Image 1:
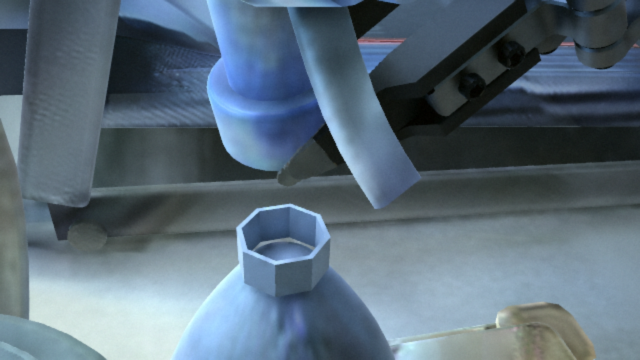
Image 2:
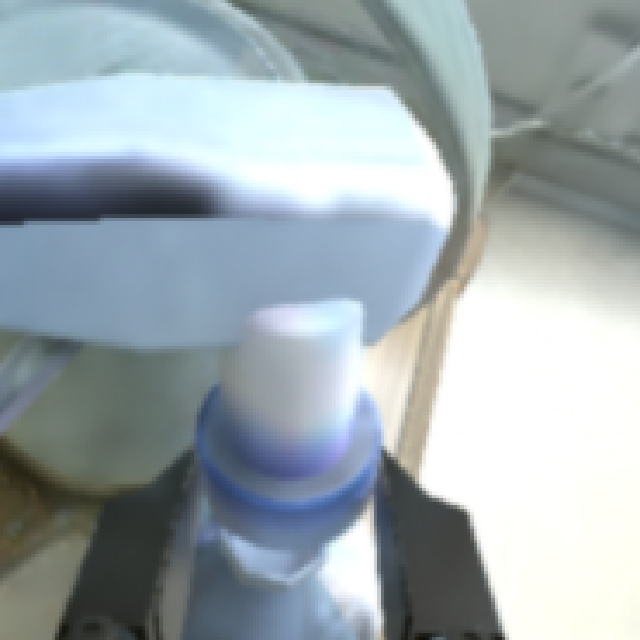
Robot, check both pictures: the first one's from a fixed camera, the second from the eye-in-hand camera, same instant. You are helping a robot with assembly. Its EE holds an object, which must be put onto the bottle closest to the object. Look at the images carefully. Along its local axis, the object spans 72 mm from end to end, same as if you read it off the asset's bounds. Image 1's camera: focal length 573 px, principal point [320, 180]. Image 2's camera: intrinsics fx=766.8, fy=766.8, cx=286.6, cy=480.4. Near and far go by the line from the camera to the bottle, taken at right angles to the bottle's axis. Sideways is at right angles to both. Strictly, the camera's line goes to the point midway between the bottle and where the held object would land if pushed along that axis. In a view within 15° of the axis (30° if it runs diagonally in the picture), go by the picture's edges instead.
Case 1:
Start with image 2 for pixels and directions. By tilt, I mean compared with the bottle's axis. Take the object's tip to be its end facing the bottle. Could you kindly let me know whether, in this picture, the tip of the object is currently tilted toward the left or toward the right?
The tip is tilted toward the right.
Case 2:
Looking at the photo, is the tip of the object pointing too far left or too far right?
It's pointing too far right.
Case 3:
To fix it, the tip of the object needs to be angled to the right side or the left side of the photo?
It needs to be angled to the left side.
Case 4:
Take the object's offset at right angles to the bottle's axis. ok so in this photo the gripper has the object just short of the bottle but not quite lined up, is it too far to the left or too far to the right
too far to the left
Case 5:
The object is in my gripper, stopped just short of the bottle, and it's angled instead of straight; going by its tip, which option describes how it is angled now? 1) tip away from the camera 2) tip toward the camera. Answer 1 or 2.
2
